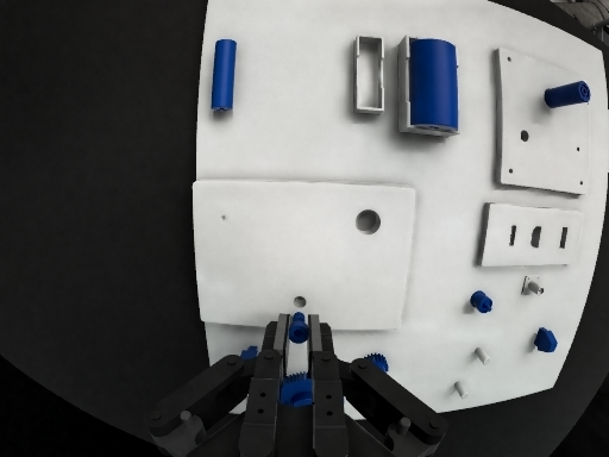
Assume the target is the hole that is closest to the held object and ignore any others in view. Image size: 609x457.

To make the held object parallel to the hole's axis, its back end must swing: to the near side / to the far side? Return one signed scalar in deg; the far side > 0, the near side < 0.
5
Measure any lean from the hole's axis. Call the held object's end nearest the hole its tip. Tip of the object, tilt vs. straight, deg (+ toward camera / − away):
-5°
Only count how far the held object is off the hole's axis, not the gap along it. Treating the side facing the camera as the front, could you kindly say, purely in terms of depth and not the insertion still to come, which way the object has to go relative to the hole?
Toward the front
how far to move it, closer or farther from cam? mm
closer, 8.7 mm
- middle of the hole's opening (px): (299, 302)
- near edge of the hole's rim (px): (300, 296)
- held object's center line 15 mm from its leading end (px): (298, 326)
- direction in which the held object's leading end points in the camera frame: [-0.01, -0.11, 0.99]
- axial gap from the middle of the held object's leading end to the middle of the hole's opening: 0.61 cm
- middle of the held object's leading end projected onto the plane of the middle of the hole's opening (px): (299, 313)
